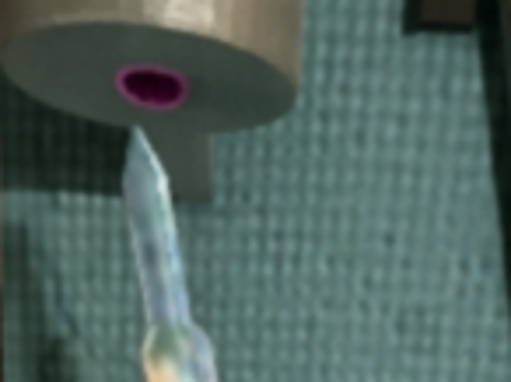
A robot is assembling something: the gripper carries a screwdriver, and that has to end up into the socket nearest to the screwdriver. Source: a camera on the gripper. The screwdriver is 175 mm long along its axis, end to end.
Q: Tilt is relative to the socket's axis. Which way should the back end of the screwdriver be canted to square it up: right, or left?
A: It should be canted left.
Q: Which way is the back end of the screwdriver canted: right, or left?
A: It's canted right.
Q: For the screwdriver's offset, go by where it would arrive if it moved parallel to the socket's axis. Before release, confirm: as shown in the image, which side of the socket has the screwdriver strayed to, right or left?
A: Left
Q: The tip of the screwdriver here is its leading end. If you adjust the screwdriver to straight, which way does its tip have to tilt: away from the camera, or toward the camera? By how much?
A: Away from the camera, 6 degrees
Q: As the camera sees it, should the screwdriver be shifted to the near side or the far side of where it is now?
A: the far side
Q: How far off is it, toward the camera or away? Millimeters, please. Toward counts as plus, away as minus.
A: +1.9 mm
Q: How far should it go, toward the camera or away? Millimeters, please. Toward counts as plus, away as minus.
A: -1.9 mm
